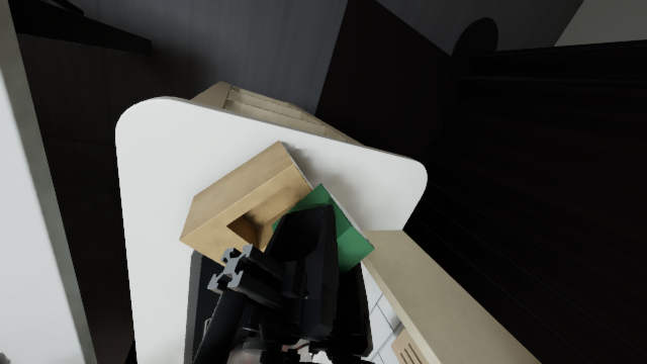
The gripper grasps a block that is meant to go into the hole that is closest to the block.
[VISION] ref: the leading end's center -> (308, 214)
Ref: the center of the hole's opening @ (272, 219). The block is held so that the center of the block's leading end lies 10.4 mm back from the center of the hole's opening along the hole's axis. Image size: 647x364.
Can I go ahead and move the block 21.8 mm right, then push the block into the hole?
Not yet. That move goes the wrong way. Twist the block 8.1° clockwise, as seen from its tail end. Move the block 21.8 mm left. Then slide it straight in.
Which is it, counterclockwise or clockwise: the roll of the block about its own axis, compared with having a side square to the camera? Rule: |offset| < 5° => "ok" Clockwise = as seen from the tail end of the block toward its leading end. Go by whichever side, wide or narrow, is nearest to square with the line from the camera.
Counterclockwise
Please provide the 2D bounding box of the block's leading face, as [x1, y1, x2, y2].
[271, 182, 342, 242]
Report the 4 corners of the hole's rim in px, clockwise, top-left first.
(225, 226), (288, 184), (312, 214), (259, 251)
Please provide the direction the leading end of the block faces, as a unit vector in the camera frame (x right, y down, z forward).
[-0.37, -0.48, 0.80]
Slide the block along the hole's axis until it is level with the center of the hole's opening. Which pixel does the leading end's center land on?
(303, 205)
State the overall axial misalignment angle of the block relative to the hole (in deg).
0.8
